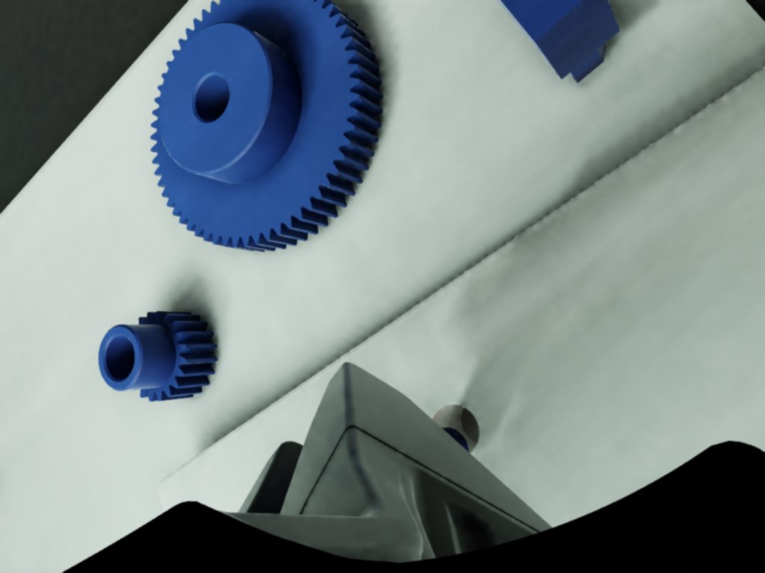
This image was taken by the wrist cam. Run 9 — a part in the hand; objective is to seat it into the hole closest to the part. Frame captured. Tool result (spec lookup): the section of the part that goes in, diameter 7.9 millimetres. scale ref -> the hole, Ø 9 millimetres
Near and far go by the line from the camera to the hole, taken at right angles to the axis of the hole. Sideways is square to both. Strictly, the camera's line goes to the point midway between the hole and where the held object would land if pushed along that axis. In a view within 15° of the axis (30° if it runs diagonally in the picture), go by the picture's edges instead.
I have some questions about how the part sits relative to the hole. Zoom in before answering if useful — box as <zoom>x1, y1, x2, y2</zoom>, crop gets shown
<zoom>380, 380, 520, 520</zoom>
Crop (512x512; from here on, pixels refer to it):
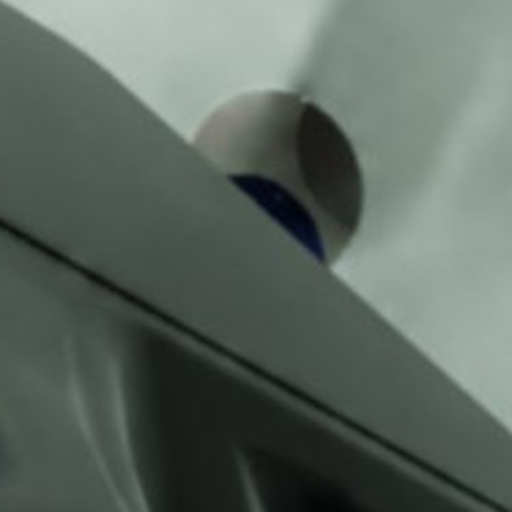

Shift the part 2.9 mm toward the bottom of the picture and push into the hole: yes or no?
No. That move goes the wrong way. Tilt the part's back end 7.7° toward the bottom of the picture and 3.3° toward the viewer, pivoting on its leading end. Shift the part 2.9 mm toward the top of the picture. Then guide it straight in.
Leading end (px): (250, 261)
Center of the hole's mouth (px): (271, 185)
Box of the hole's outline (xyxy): [186, 91, 360, 280]
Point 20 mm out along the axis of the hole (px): (76, 252)
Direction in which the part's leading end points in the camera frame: [0.58, 0.16, 0.80]
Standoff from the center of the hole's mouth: 5.1 mm
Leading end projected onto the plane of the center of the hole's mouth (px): (293, 244)
